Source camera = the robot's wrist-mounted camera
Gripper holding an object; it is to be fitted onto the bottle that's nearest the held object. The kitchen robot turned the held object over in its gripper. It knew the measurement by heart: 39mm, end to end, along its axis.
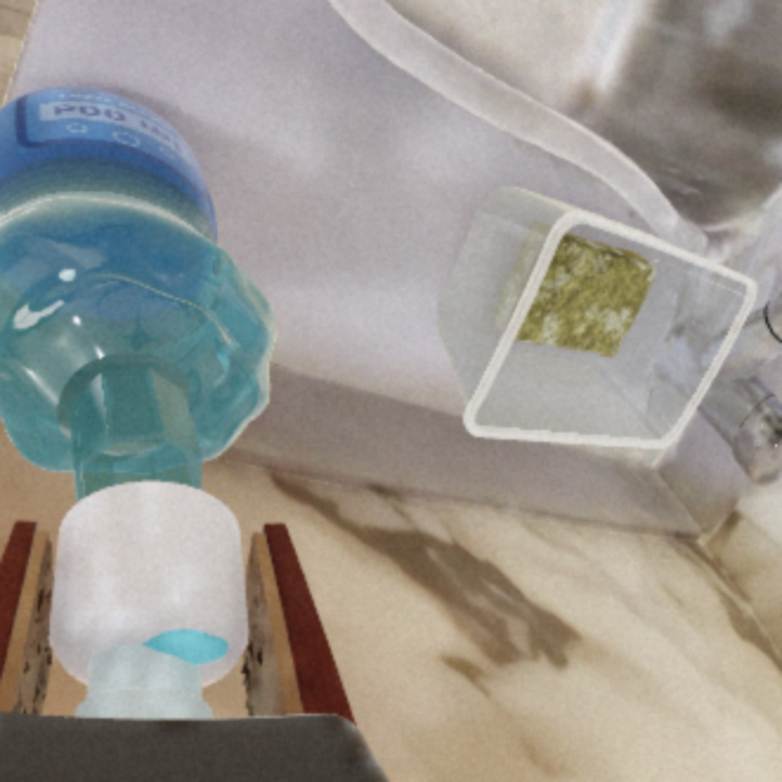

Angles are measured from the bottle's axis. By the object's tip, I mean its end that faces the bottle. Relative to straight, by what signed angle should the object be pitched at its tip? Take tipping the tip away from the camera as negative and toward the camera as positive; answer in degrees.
-3°
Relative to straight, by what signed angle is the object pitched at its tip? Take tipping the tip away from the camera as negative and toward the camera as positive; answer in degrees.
+3°
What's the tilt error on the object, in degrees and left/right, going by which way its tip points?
8° right
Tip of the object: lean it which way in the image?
Left
